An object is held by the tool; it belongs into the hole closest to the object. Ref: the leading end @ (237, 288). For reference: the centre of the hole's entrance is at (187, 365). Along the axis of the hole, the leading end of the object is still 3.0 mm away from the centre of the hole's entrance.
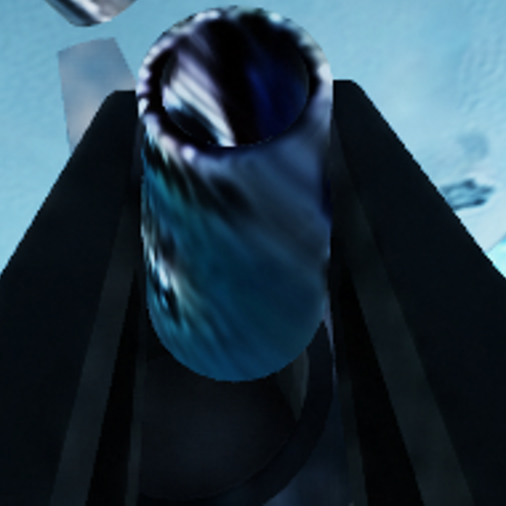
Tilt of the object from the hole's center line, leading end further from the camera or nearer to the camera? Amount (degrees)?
Further, 4 deg

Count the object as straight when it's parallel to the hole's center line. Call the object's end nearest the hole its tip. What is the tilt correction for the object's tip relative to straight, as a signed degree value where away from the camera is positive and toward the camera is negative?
-4°

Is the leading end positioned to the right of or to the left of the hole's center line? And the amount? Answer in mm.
Right, 5.1 mm

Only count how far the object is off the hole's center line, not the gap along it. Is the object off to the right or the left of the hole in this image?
The right

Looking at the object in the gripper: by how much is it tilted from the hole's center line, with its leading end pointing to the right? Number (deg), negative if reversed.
0

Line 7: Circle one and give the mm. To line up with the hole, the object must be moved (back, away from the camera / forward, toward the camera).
Forward, toward the camera, 5.7 mm

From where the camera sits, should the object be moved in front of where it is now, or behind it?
in front

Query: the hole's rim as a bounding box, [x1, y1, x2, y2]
[65, 255, 308, 500]

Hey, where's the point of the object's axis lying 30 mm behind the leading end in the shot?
(235, 97)

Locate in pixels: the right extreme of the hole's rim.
(308, 356)

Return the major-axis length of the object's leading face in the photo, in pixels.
179 px

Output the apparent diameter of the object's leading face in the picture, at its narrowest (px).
175 px

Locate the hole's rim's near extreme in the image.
(189, 500)

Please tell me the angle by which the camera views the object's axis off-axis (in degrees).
29 deg

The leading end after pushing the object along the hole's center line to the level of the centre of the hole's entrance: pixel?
(237, 306)

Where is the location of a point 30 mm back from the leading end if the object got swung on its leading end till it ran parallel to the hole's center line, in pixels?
(234, 76)

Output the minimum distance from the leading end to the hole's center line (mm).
7.6 mm
